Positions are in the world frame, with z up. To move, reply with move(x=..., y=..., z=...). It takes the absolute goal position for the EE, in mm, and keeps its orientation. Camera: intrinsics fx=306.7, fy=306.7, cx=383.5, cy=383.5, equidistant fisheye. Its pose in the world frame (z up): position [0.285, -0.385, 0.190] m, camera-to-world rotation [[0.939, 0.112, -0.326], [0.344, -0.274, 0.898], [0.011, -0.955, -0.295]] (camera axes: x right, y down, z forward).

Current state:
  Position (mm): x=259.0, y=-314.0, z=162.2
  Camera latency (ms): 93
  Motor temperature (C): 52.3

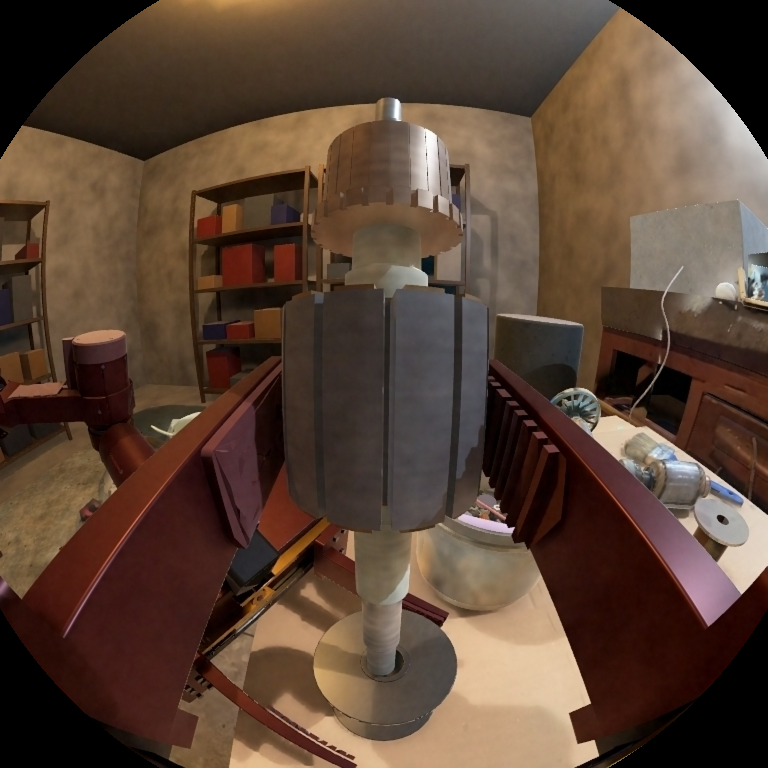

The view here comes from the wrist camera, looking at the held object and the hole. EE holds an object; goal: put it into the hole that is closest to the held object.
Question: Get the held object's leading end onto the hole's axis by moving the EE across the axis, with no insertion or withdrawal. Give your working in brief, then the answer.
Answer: Now at x=259.0, y=-314.0, z=162.2
Move by x=0.3, y=3.8, z=0.0
x: 259.0 + 0.3 = 259.3
y: -314.0 + 3.8 = -310.2
z: 162.2 + 0.0 = 162.2
Answer: move(x=259.3, y=-310.2, z=162.2)

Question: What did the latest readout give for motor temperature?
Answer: 52.3 C
